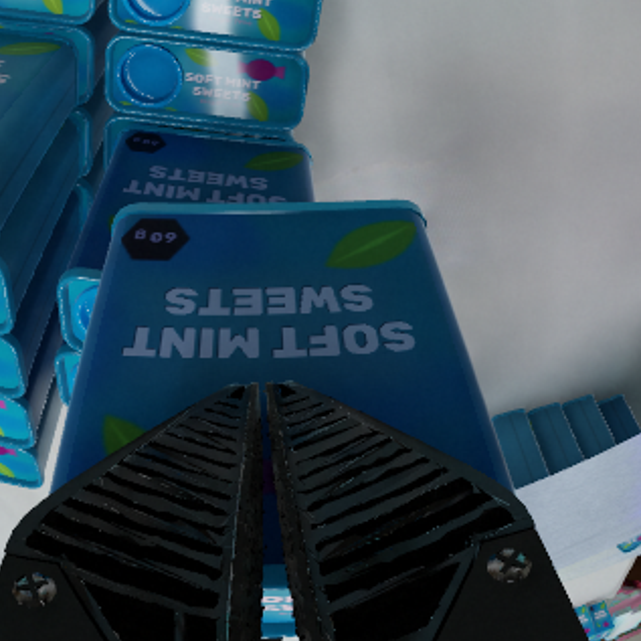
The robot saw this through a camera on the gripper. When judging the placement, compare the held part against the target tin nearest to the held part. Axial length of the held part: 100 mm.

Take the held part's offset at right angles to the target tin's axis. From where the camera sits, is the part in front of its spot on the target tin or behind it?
behind
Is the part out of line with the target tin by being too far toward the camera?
No
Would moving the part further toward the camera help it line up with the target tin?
Yes
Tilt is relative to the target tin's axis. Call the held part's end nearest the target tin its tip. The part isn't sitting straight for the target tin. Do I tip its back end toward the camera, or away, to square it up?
Toward
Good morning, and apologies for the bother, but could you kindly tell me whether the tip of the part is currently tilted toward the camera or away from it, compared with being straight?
Toward
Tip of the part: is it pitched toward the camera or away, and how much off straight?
Toward, 3°
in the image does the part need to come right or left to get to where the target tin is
left
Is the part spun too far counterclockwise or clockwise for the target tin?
Counterclockwise
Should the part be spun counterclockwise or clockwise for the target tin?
Clockwise
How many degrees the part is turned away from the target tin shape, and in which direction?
8° counterclockwise
